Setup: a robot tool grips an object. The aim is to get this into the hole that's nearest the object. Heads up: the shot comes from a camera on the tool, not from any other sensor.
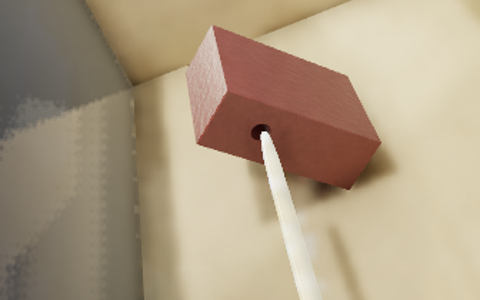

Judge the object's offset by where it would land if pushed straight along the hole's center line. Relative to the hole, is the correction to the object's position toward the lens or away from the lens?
Away from the lens

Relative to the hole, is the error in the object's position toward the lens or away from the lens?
Toward the lens

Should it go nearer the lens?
No
